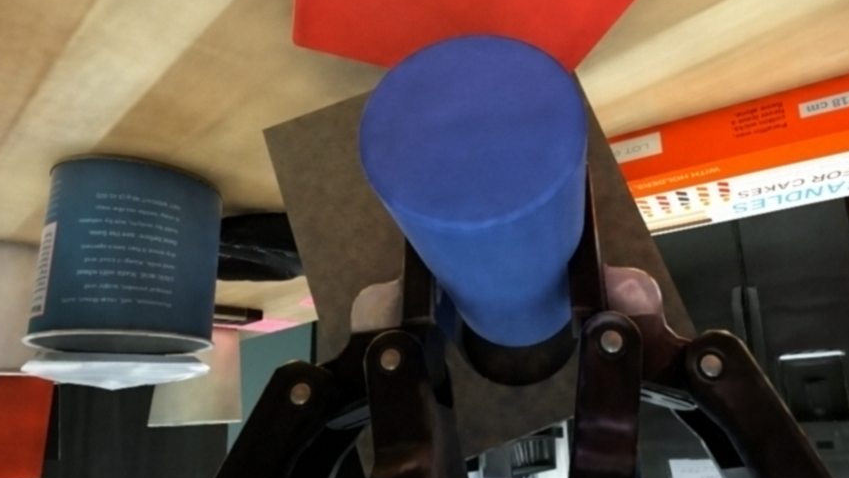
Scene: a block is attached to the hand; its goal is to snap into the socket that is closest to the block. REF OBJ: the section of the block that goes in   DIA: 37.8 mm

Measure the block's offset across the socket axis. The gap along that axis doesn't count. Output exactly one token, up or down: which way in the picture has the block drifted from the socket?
up
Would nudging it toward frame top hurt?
Yes
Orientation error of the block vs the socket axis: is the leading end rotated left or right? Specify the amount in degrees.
Right, 1.7 degrees
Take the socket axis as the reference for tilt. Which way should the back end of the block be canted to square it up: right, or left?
It should be canted right.
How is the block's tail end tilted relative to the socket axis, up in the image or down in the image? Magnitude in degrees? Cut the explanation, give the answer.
Up, 6.1 degrees
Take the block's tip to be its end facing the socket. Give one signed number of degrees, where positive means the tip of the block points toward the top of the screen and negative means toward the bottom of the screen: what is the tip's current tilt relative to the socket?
-6.1
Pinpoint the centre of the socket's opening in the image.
[516, 320]
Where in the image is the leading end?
[518, 285]
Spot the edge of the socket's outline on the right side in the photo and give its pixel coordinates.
[581, 319]
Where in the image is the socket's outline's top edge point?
[516, 257]
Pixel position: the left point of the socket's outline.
[451, 320]
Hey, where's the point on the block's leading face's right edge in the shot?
[581, 284]
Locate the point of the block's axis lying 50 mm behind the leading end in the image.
[494, 203]
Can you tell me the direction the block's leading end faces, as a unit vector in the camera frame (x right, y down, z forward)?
[0.07, 0.32, 0.95]
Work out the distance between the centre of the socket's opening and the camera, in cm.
16.2 cm
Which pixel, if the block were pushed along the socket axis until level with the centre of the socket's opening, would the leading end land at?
[519, 291]
